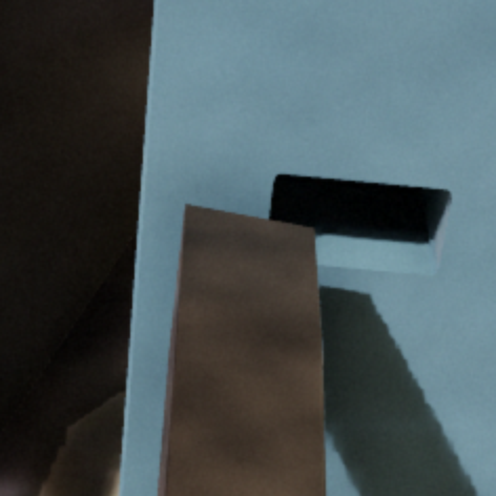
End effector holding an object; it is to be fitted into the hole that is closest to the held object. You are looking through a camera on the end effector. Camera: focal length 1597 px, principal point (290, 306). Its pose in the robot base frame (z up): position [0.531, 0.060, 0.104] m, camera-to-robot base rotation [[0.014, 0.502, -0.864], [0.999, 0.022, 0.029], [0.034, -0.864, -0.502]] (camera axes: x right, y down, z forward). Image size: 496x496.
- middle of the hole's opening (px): (357, 225)
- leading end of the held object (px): (249, 219)
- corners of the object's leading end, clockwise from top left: (186, 202), (314, 226), (312, 236), (183, 212)
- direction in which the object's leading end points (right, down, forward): [0.00, -0.57, 0.82]
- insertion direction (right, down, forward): [-0.01, -0.50, 0.86]
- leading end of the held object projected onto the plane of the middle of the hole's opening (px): (250, 179)
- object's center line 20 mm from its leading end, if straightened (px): (247, 359)
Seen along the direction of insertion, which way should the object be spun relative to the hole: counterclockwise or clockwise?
It should be spun counterclockwise.
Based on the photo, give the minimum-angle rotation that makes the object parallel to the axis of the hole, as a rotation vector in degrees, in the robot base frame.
[0, -5, 0]
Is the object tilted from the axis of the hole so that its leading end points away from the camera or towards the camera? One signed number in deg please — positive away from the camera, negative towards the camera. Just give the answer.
-5
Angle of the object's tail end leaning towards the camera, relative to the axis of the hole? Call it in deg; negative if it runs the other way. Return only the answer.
-5
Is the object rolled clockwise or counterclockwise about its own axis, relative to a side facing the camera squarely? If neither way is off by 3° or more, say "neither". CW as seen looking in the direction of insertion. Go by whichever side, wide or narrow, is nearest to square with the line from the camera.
clockwise
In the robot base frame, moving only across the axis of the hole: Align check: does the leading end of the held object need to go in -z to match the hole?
yes
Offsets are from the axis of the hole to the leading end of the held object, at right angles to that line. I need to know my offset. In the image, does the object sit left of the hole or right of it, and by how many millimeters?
Left of it, 8 mm
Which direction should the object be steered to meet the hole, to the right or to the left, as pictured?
It should be steered to the right.
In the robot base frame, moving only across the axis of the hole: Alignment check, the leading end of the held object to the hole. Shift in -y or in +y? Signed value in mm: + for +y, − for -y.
9
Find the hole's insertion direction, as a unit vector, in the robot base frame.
[-1.00, 0.00, 0.00]
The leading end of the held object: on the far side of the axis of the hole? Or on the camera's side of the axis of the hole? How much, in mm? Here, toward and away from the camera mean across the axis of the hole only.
5 mm to the camera's side
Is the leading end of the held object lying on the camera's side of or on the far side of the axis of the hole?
camera's side
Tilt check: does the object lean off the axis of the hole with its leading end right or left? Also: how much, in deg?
1° right
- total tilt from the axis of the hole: 5°
